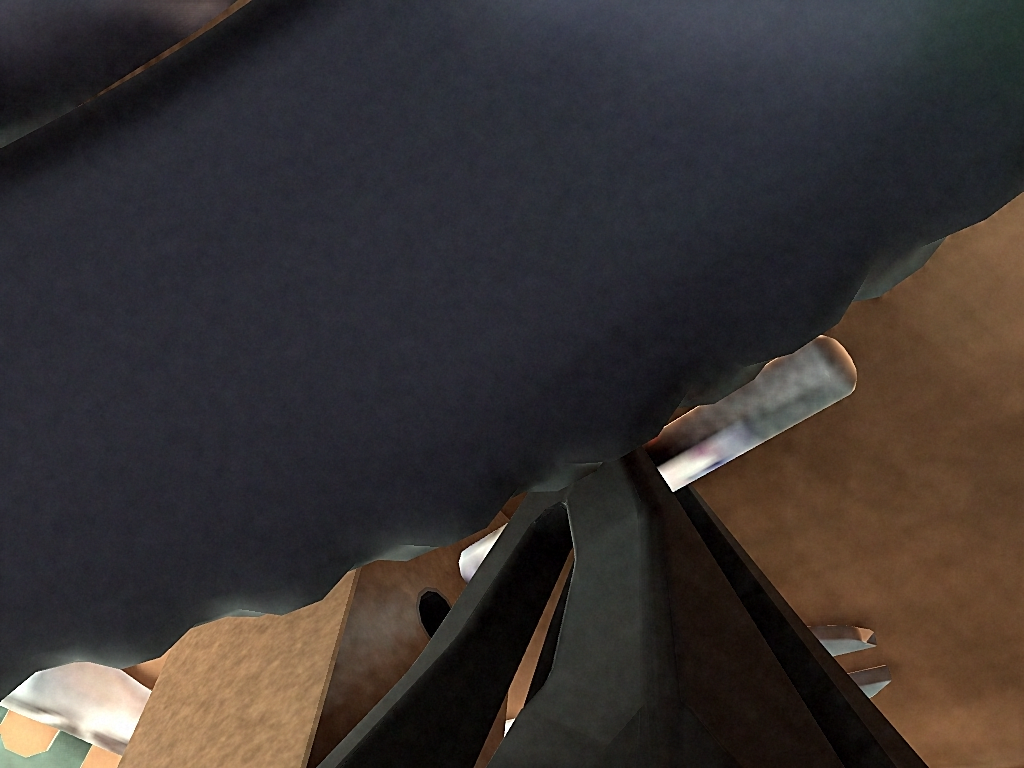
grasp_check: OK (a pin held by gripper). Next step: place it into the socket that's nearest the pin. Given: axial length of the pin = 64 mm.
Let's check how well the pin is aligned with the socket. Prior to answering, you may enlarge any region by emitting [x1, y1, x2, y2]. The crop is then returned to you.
[340, 470, 550, 680]
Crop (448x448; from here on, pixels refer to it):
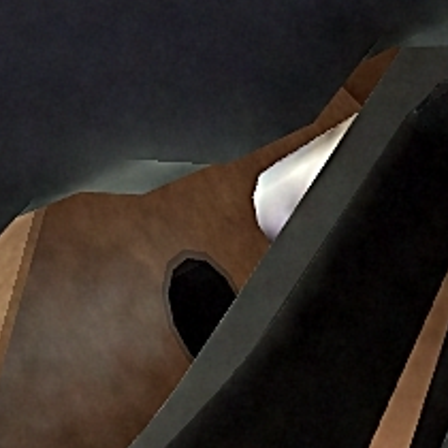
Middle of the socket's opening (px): (208, 315)
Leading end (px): (287, 218)
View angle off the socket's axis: 55 degrees
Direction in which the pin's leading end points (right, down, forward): [-0.64, 0.48, 0.61]
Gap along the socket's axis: 5.5 mm
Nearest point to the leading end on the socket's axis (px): (271, 285)
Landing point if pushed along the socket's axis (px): (227, 247)
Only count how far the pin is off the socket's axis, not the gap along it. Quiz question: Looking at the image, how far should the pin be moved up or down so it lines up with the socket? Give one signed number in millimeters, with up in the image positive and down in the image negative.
-3.6 mm
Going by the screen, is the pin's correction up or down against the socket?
The correction is down on the screen.
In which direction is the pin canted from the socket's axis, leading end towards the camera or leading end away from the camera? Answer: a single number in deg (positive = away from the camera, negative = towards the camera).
14
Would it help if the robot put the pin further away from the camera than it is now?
No
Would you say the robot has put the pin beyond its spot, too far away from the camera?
Yes
